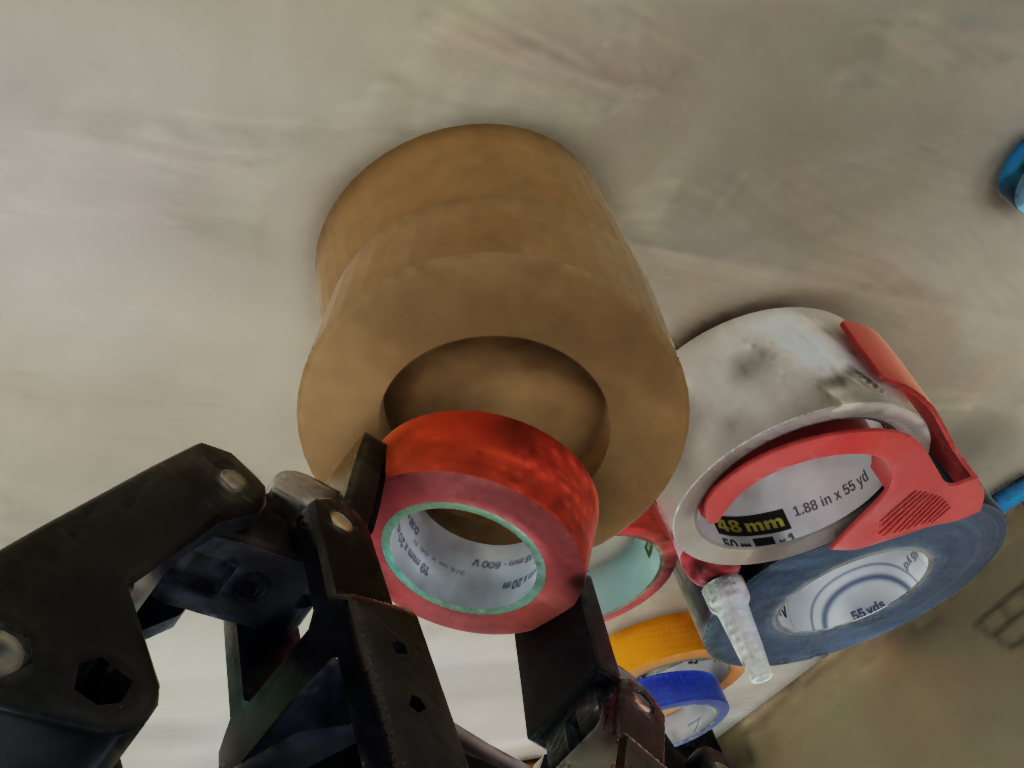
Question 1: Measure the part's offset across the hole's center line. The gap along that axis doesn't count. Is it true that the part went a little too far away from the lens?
Yes
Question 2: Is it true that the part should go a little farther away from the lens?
No
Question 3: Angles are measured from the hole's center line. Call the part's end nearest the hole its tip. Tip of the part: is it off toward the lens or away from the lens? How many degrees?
Toward the lens, 5°
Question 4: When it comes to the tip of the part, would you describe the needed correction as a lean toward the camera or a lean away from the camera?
Away
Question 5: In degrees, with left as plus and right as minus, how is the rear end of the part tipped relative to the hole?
+12°
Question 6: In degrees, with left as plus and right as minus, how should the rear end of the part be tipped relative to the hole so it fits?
-12°
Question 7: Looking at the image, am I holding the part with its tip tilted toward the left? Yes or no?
No
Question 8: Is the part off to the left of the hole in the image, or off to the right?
It's off to the left.
